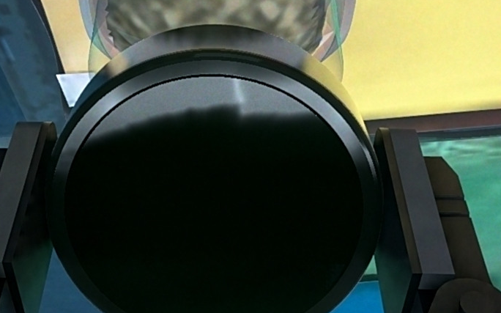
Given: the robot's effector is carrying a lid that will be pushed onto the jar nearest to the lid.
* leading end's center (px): (214, 173)
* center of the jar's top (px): (215, 44)
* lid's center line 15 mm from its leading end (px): (212, 207)
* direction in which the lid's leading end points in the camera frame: [0.05, -0.37, 0.93]
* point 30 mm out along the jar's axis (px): (213, 139)
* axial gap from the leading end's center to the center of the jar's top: 39.6 mm
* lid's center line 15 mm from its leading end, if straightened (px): (213, 234)
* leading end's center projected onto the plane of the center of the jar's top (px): (216, 43)
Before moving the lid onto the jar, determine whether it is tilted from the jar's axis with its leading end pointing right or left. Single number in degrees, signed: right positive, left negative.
1
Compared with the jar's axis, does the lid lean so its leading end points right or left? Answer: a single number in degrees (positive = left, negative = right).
-1
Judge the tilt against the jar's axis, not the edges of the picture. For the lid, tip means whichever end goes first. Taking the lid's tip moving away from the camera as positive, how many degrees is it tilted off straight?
27°
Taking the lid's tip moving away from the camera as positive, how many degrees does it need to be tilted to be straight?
-27°
